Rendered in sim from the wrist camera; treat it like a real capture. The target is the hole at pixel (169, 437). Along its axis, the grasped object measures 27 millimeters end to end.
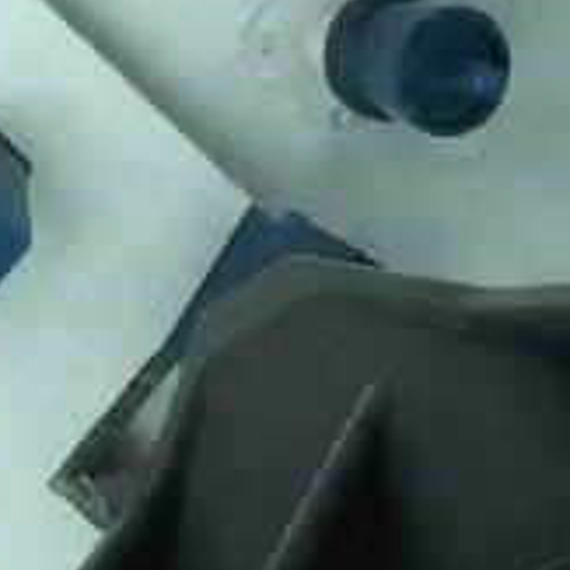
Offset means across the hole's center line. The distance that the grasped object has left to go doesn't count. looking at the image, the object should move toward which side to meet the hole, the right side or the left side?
the left side

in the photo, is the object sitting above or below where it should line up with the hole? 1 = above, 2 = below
1

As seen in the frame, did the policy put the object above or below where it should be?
Above

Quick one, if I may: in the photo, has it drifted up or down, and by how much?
Up, 15.6 mm
